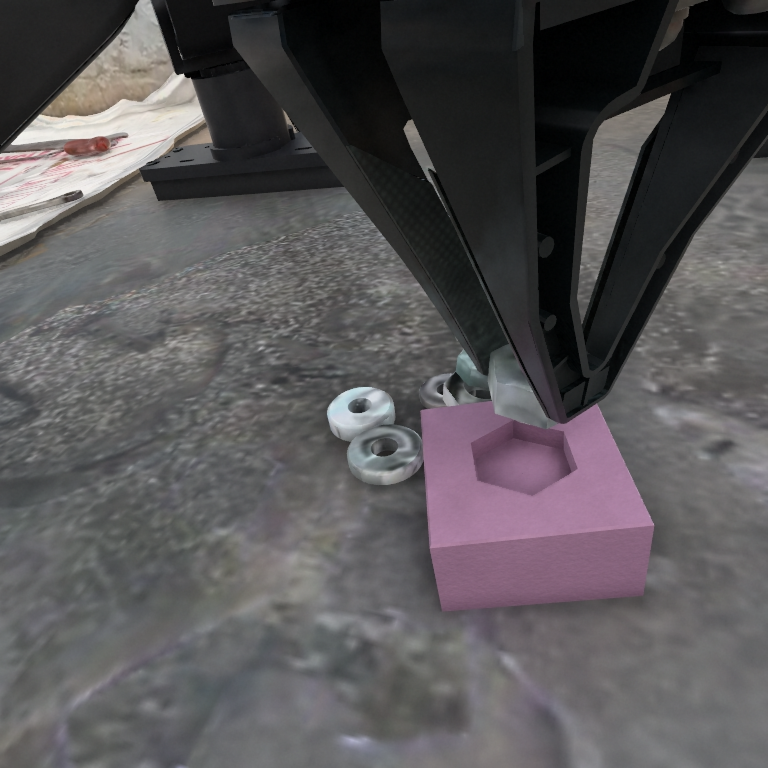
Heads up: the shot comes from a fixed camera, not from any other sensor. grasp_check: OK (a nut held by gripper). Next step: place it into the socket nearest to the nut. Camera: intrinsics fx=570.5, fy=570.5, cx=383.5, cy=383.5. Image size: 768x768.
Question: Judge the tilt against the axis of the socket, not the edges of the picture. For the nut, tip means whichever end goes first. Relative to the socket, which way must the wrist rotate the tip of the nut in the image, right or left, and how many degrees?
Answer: Right, 7 degrees
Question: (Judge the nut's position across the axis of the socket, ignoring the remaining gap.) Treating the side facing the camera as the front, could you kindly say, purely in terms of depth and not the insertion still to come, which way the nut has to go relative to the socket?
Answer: Toward the front
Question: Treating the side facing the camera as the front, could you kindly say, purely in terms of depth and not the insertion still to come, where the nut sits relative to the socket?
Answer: Behind it
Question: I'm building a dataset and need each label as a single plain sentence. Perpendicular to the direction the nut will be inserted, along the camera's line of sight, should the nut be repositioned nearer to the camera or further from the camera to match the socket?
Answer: It should be repositioned nearer to the camera.
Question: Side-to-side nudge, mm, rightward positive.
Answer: -3 mm
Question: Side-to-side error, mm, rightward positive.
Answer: 3 mm
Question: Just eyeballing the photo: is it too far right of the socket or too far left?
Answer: It's too far right.
